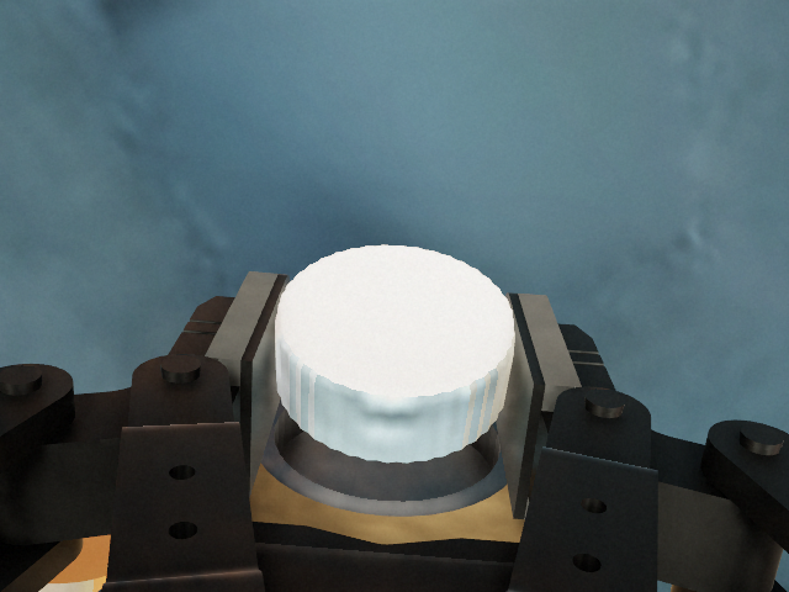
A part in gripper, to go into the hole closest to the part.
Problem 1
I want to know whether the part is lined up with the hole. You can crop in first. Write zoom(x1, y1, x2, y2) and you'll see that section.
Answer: zoom(170, 142, 620, 592)
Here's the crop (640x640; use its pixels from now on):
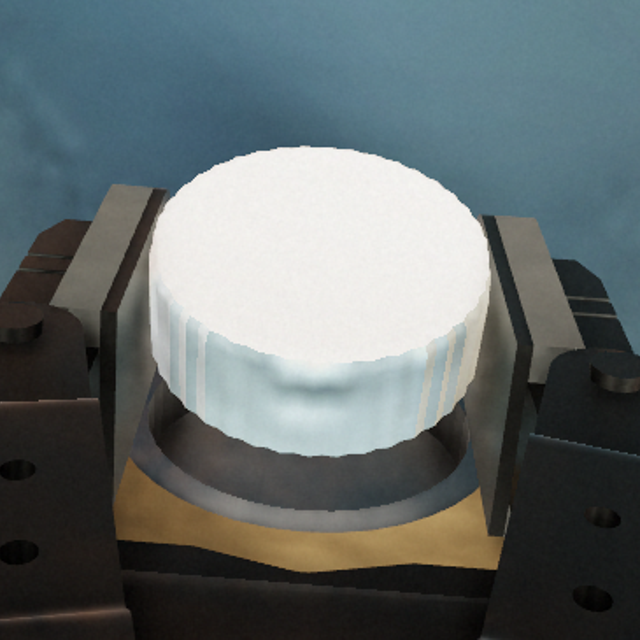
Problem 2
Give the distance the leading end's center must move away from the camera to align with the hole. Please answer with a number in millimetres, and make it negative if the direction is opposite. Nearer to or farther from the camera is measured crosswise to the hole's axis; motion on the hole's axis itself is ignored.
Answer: 11.5
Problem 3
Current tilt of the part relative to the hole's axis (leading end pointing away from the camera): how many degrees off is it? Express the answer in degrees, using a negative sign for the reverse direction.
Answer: 16
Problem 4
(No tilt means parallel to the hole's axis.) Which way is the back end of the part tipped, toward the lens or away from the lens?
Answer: Toward the lens
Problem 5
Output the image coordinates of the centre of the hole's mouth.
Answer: (309, 415)
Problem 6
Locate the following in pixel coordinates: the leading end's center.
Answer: (315, 332)
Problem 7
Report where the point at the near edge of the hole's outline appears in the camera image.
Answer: (301, 510)
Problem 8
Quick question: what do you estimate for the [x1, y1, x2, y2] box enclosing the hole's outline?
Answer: [149, 340, 469, 510]
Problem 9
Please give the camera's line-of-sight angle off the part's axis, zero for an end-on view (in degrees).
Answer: 47°
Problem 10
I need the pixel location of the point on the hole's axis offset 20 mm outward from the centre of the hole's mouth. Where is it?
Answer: (320, 279)
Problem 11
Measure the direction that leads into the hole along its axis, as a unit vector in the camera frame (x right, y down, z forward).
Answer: [-0.07, 0.92, 0.38]
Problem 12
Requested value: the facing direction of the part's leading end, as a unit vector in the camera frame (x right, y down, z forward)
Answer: [-0.06, 0.78, 0.62]
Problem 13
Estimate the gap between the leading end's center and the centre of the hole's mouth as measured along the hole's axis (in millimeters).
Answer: 18.4 mm
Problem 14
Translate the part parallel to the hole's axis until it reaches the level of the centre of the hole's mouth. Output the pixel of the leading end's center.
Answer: (304, 463)
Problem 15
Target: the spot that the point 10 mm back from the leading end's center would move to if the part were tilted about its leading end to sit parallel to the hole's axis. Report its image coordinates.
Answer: (321, 256)
